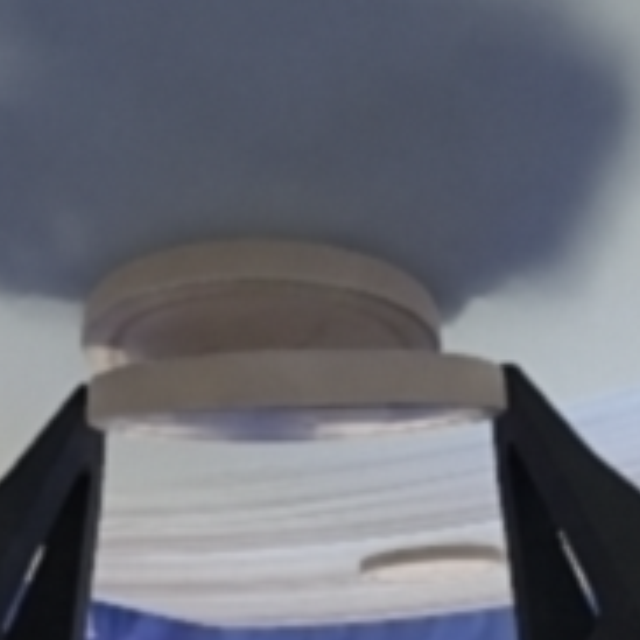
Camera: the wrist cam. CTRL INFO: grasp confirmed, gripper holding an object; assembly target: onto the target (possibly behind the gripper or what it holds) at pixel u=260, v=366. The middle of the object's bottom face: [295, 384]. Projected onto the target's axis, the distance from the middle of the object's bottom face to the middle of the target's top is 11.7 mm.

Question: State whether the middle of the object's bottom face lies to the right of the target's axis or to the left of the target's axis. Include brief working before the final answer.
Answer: Leading end at [295, 384], target at [260, 366]
Gap along the axis ≈ 11.7 mm
Pushed straight on, it lands at [296, 330]
Its miss has a component of 34.7 px right
Scale that way ≈ 4.8 px/mm
Offset = 34.7 / 4.8 = 7.2 mm
So: Right

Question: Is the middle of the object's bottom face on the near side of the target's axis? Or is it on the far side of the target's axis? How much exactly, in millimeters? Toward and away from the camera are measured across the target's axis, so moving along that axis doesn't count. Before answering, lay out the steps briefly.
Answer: Leading end at [295, 384], target at [260, 366]
Gap along the axis ≈ 11.7 mm
Pushed straight on, it lands at [296, 330]
Its miss has a component of 36.4 px to the near side
Scale that way ≈ 1.99 px/mm
Offset = 36.4 / 1.99 = 18.3 mm
So: Near side, 18.3 mm

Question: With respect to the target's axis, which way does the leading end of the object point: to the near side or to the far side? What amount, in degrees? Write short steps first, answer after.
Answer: If it were straight, the object would be seen about 68° from end-on
It's seen about 82° from end-on
Its rear end leans 82 - 68 = 14° to the far side, so its leading end points to the near side
So: Near side, 14 deg

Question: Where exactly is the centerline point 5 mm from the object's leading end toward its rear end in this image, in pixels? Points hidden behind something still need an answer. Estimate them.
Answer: [296, 409]

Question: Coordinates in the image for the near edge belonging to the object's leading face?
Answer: [304, 348]

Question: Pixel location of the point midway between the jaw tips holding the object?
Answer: [296, 396]

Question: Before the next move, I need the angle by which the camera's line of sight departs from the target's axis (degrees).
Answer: 66 deg

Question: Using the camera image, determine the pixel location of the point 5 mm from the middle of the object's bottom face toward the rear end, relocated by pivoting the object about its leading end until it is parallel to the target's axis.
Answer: [295, 408]
